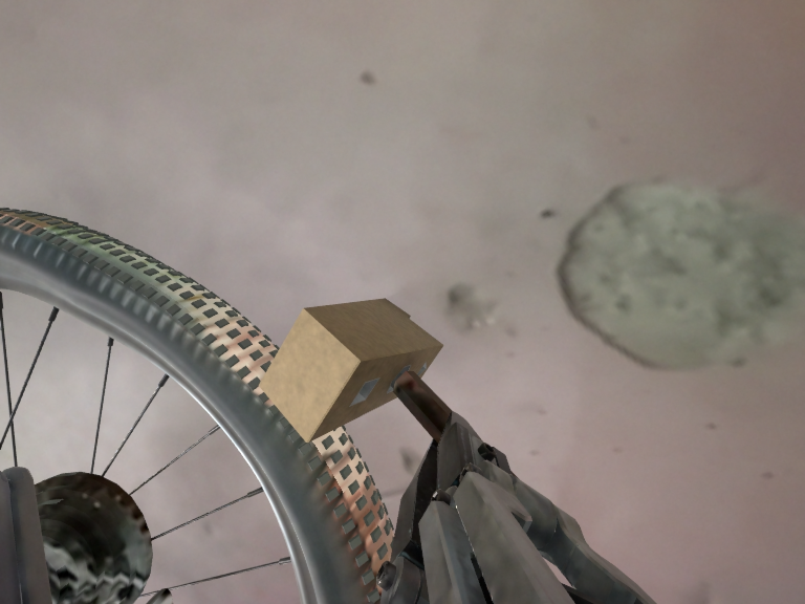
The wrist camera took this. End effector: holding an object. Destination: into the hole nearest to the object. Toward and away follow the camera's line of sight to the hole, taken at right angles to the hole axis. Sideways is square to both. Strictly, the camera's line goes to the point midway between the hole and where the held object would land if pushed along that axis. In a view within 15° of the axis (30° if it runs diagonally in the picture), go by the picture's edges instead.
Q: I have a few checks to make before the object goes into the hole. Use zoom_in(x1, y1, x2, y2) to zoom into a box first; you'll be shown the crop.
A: zoom_in(360, 330, 470, 440)
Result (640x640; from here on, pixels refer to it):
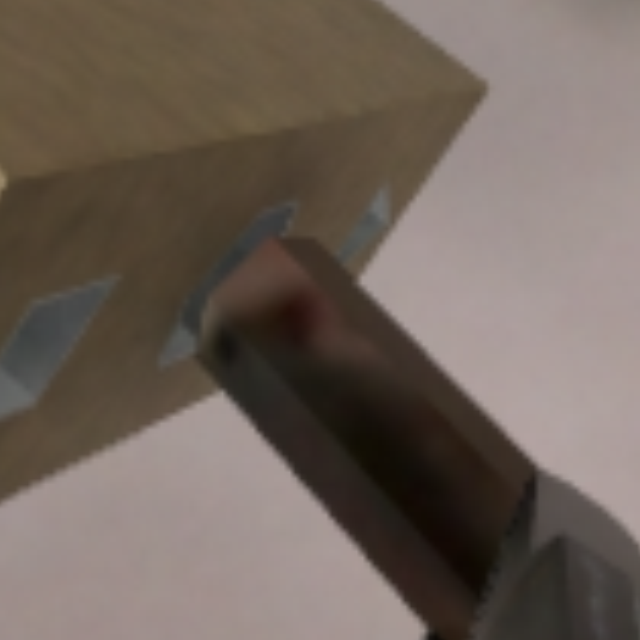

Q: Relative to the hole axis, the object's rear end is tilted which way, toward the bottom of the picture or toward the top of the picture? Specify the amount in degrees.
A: down, 3 degrees

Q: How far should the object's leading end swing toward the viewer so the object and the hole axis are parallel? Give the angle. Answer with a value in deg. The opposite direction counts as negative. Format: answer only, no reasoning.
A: +15

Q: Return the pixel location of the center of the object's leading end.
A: [255, 297]

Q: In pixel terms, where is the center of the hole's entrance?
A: [230, 282]

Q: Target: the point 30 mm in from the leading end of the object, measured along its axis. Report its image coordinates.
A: [493, 539]

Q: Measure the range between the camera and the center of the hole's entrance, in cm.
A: 16.1 cm

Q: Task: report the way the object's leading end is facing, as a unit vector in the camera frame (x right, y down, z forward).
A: [-0.63, -0.48, 0.61]

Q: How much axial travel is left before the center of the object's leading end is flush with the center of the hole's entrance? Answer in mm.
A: 2.6 mm

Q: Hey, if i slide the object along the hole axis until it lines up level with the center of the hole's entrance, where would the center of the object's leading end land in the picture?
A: [233, 278]
